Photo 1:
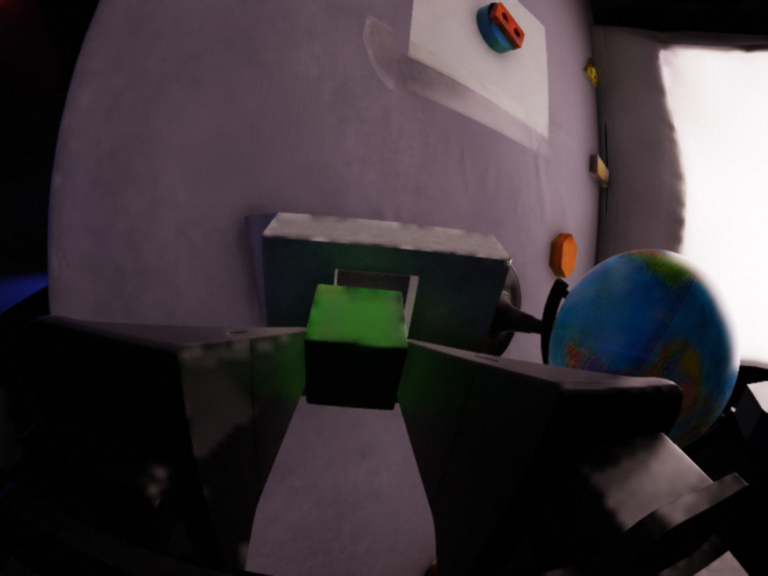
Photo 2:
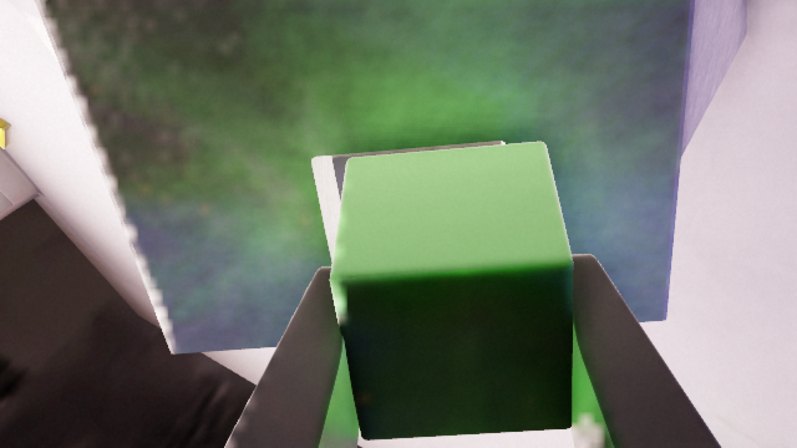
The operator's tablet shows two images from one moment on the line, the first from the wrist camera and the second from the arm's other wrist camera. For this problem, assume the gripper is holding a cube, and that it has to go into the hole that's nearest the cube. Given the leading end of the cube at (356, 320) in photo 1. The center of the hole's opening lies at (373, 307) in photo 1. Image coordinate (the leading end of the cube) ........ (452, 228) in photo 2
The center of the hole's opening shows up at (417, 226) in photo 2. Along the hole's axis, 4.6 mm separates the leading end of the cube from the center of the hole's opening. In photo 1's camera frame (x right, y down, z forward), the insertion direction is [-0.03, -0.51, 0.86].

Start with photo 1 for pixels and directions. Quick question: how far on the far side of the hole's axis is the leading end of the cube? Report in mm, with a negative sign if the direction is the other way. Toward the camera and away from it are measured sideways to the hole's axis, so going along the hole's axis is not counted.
2.3
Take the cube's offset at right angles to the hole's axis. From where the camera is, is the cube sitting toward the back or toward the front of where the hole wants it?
back
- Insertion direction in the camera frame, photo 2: [0.02, -0.60, 0.80]
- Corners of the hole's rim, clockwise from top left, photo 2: (309, 157), (506, 140), (514, 288), (340, 301)
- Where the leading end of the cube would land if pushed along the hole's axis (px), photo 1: (356, 312)
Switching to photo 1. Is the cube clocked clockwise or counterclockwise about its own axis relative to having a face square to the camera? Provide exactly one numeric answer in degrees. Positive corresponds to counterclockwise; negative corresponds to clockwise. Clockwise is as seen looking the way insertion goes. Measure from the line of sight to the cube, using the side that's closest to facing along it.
-1.4
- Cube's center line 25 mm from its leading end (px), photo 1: (353, 374)
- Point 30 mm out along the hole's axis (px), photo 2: (415, 374)
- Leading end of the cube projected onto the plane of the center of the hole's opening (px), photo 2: (451, 209)
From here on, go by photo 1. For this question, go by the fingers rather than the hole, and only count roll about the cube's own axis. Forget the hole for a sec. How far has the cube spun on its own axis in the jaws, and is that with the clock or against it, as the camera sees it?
1.8 degrees against the clock
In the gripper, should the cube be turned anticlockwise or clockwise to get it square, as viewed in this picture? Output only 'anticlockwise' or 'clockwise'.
clockwise
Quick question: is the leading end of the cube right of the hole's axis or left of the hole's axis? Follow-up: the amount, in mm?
Left, 5.6 mm
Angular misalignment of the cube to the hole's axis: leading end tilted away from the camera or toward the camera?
Toward
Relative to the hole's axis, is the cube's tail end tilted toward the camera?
No
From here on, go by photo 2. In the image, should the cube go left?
Yes
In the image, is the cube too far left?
No
